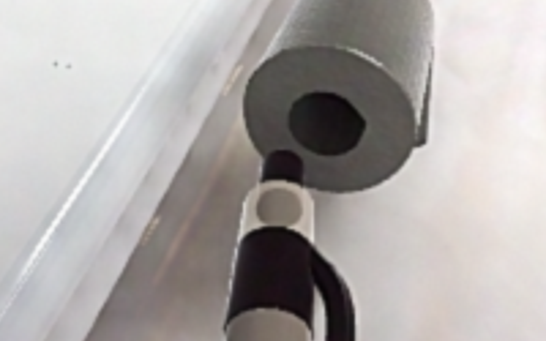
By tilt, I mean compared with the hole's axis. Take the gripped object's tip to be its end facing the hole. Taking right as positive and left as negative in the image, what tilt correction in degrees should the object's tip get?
11°
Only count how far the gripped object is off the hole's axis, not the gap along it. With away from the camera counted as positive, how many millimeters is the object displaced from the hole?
-3 mm
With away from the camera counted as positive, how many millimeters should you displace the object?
3 mm
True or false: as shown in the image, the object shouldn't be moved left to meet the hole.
True
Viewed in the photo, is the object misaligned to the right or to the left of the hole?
Left
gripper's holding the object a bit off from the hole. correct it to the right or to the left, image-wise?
to the right
